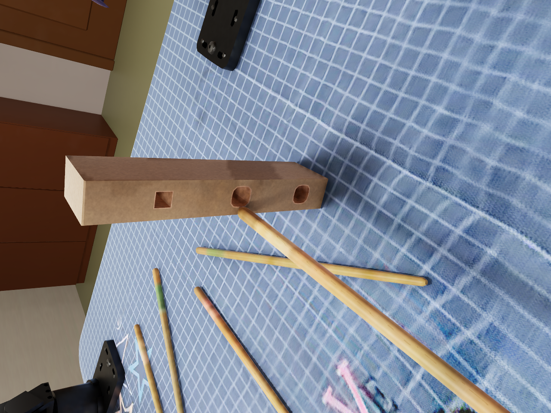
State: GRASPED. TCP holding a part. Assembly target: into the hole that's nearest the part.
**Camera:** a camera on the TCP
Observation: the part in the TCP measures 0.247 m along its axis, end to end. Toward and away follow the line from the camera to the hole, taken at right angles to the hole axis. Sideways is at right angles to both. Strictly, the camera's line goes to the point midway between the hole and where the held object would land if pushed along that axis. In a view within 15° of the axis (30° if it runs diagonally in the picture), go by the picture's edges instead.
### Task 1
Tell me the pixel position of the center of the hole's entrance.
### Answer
[241, 196]
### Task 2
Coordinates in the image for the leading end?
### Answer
[241, 210]
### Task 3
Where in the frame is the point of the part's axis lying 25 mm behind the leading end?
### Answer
[264, 229]
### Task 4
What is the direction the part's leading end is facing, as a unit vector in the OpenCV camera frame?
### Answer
[-0.57, -0.40, 0.72]
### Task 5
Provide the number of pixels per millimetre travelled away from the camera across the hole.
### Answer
1.3
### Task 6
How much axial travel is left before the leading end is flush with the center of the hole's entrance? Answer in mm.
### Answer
1.0 mm
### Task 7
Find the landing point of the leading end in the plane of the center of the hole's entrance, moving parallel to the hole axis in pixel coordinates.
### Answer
[240, 210]
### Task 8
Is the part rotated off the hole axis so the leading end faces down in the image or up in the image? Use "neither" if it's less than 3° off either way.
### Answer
neither
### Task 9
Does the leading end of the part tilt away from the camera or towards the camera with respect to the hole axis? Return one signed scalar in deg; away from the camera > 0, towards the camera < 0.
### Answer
1
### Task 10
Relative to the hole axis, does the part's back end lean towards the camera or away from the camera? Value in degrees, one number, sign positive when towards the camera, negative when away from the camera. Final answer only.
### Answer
1
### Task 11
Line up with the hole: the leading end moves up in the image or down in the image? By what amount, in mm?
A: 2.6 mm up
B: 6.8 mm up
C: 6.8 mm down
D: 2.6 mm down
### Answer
B
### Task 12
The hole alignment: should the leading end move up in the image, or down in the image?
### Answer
up
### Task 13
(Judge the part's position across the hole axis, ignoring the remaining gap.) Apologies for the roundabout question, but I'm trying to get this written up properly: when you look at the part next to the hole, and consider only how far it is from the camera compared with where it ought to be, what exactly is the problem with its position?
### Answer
It's too far from the camera
